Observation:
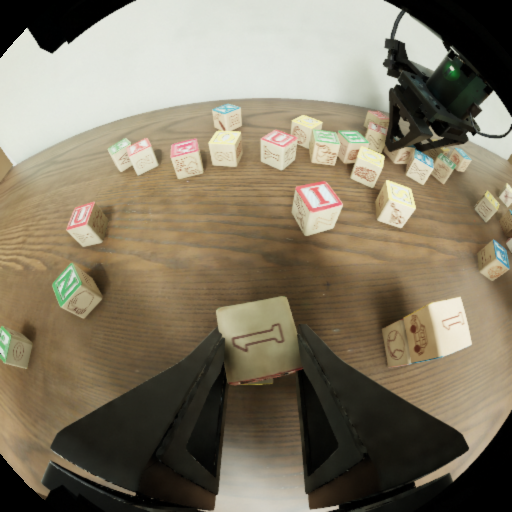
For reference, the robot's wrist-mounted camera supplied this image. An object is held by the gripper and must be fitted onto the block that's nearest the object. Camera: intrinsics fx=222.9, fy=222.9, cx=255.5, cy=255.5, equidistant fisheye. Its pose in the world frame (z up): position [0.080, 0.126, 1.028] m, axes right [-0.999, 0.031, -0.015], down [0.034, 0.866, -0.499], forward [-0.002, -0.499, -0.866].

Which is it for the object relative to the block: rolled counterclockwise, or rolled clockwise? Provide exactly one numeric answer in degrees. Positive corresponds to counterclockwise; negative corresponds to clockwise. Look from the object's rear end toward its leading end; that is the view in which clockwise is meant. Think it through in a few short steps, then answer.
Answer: Across its leading end, its midline runs from [229, 356] to [285, 345]
Matched to the block, that would run from [228, 351] to [286, 349]
So it's rolled about 10° counterclockwise
So: 10

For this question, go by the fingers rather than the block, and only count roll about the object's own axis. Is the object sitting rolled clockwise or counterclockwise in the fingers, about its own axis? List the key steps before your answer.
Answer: Across its leading end, its midline runs from [229, 356] to [285, 345]
Square in the fingers, that would run from [228, 350] to [286, 350]
So it's rolled about 12° counterclockwise
So: counterclockwise

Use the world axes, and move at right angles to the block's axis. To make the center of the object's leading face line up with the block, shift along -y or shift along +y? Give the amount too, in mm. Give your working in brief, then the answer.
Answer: Move right ≈ -7.4 mm, along [-1.00, 0.03, 0.00]
Move down in the image ≈ 2.5 mm, along [0.03, 1.00, 0.00]
y: -7.4 × 0.03 + 2.5 × 1.0 = 2.3 mm
So: 2.3 mm +y

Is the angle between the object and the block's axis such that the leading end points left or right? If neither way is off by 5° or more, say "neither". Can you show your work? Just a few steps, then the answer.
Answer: Leading end at [257, 351]
30 mm back along its center line: [259, 337]
If it were straight, that would be at [257, 343]
The difference has a component of 2.6 px right
At about 2.7 px/mm, that's 2.6 / 2.7 = 1.0 mm
Its rear end leans asin(1.0 / 30) = 2° that way, so its leading end points left
So: neither

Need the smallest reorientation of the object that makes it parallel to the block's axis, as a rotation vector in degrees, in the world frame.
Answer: [-4, 2, 0]

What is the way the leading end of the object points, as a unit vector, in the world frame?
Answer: [0.03, 0.08, -1.00]

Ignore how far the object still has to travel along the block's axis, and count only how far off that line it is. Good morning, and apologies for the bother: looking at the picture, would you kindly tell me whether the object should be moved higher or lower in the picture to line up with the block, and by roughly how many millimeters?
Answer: Lower, by 2.5 mm

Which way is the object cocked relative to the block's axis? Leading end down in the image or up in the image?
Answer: down

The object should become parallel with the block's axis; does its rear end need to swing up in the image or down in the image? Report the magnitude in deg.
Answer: 4° down
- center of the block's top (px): [243, 357]
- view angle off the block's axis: 5°
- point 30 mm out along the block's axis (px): [239, 352]
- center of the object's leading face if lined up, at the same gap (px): [242, 356]
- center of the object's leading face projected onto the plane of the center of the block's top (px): [257, 352]
